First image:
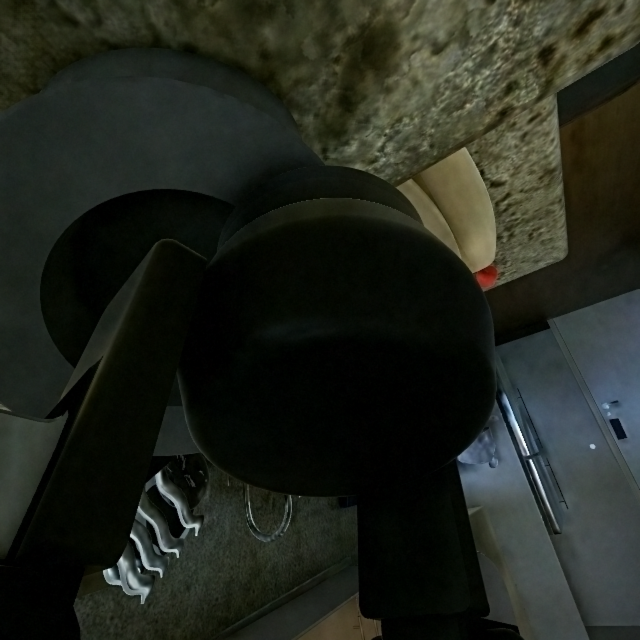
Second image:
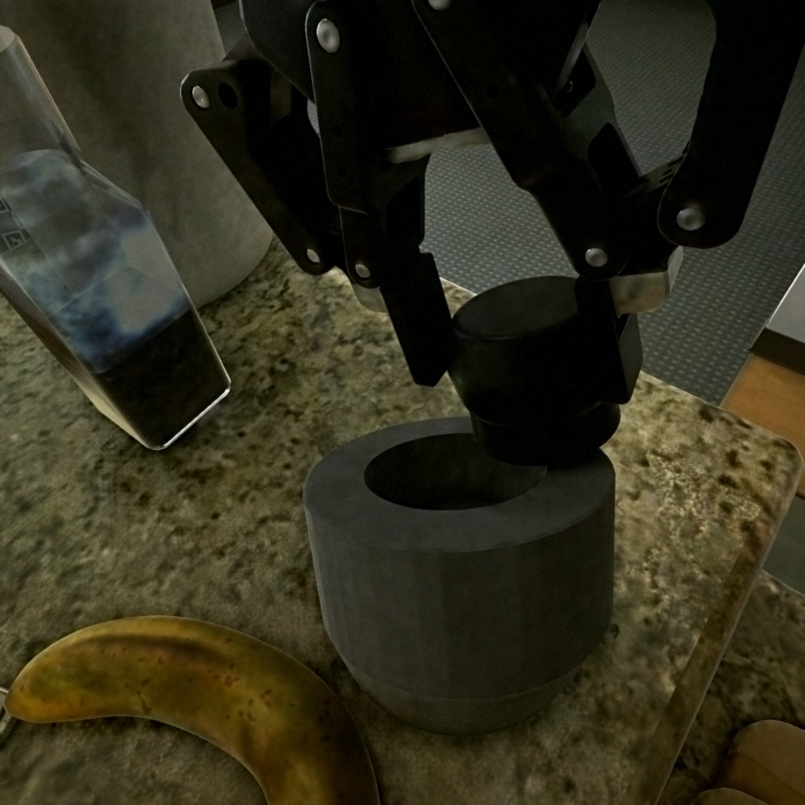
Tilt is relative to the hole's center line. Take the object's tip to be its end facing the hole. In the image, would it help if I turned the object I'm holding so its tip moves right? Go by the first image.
No
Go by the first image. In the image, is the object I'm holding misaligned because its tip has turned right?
Yes
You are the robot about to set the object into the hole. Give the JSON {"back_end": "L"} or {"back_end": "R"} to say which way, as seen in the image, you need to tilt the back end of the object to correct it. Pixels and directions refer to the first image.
{"back_end": "R"}
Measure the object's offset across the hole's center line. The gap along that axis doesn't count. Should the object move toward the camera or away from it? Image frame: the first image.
away
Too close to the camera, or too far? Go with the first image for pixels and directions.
Too close.
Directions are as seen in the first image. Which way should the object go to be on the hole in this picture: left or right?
left
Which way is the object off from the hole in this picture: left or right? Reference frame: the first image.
right
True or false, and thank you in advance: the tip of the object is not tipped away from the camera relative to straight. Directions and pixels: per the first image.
True
